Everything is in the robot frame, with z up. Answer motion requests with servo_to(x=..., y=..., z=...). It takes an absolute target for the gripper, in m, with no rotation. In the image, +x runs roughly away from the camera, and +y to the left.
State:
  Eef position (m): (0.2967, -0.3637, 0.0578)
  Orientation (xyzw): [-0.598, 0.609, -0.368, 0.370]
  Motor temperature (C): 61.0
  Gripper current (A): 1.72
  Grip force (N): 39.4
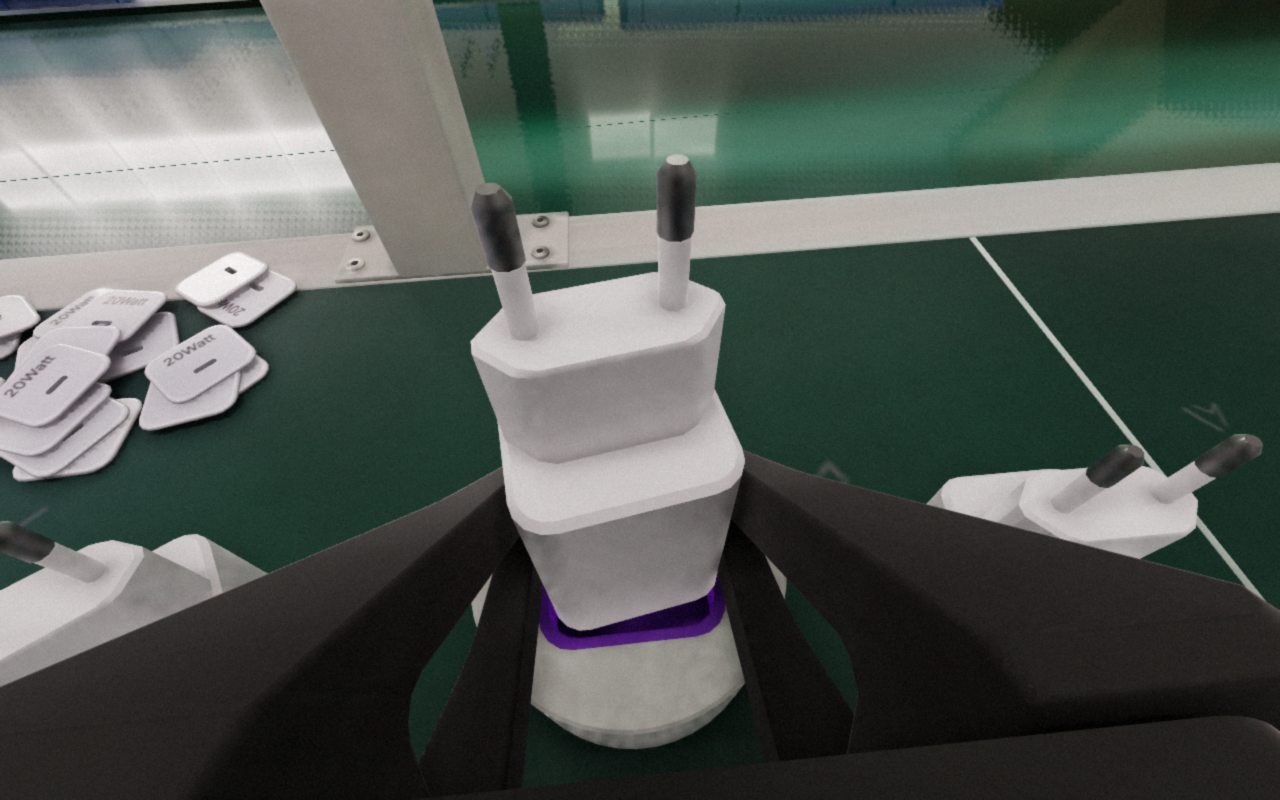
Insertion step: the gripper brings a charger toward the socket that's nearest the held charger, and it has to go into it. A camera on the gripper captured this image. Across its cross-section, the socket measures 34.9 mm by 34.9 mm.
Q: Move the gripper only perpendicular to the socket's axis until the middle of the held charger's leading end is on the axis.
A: servo_to(x=0.2969, y=-0.3640, z=0.0578)
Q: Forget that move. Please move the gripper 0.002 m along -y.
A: servo_to(x=0.2967, y=-0.3657, z=0.0578)
